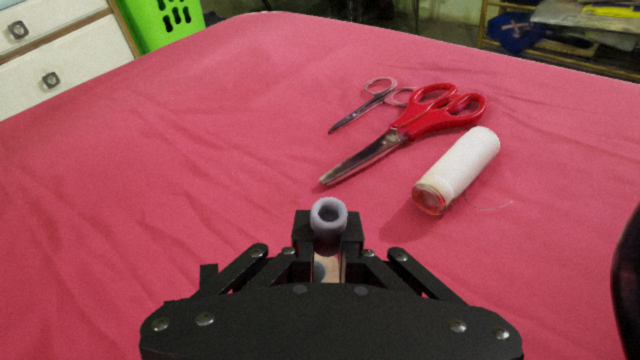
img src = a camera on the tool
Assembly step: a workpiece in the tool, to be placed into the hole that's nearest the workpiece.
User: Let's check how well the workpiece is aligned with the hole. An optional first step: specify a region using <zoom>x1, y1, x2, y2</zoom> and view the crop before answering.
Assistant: <zoom>260, 170, 410, 320</zoom>
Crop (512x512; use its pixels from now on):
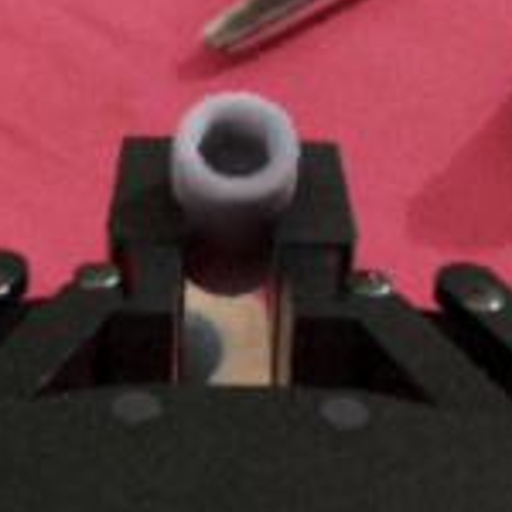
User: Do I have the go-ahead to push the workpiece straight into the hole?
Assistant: No. Tilt the workpiece's rear end 5° to the left and 20° further from the camera, pivoting on its bottom. Move the workpiece 9 mm to the left and 2 mm further from the camera. Then guide it straight in.
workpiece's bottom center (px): (227, 247)
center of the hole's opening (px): (167, 353)
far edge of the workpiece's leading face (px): (218, 197)
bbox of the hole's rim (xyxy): [112, 310, 222, 399]
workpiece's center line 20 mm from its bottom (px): (234, 166)
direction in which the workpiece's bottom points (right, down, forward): [-0.02, 0.53, 0.85]
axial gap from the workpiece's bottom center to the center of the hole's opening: 18 mm
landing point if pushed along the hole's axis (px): (247, 349)
